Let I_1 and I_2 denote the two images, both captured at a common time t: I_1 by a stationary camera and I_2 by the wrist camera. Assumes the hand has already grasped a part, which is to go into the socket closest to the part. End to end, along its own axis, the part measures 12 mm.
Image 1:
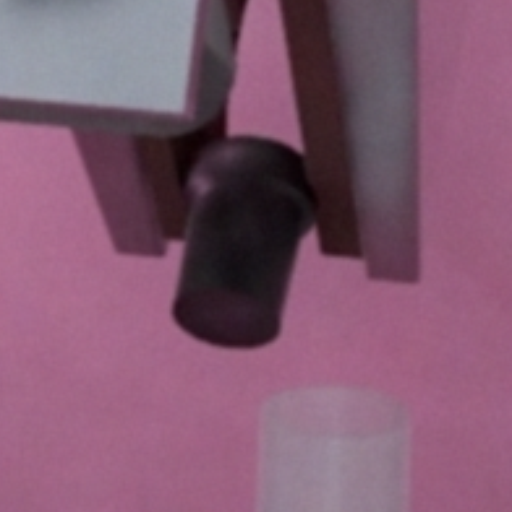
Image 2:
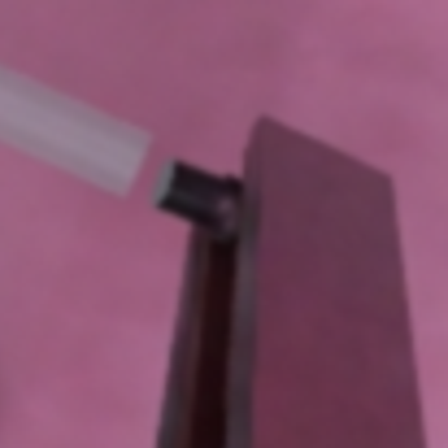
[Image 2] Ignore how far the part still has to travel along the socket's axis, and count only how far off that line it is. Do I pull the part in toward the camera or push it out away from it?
Push it out away from the camera, 10 mm.

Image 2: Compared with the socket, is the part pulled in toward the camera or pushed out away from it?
Pulled in

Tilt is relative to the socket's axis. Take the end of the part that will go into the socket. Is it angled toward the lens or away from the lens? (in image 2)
Toward the lens

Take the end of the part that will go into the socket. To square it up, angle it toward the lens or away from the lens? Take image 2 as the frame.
Away from the lens

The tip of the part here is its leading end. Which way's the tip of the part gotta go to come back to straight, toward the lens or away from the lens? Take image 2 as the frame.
Away

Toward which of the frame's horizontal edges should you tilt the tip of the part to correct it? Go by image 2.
Toward the top edge

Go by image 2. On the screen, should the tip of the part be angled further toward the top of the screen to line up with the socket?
Yes
